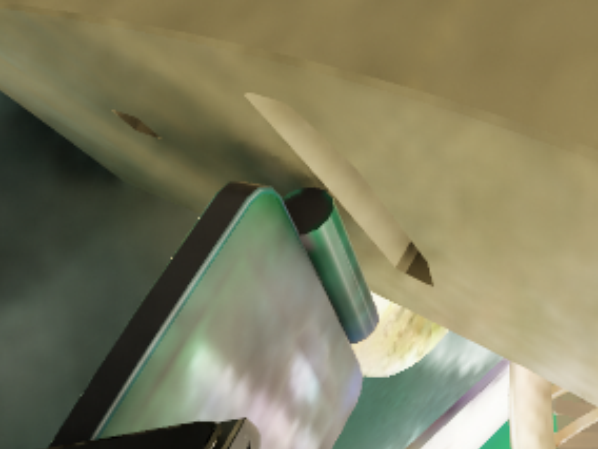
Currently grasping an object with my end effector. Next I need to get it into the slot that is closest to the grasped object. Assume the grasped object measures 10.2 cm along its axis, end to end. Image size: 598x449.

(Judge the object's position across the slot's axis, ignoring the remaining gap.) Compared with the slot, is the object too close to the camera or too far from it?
Too far

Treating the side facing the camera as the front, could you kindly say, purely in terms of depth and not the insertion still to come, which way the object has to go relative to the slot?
Toward the front

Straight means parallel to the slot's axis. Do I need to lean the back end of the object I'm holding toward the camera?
No.

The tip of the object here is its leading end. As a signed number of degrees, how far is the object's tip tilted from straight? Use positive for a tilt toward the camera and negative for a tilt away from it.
-18°

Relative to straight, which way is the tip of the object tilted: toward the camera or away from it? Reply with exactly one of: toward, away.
away
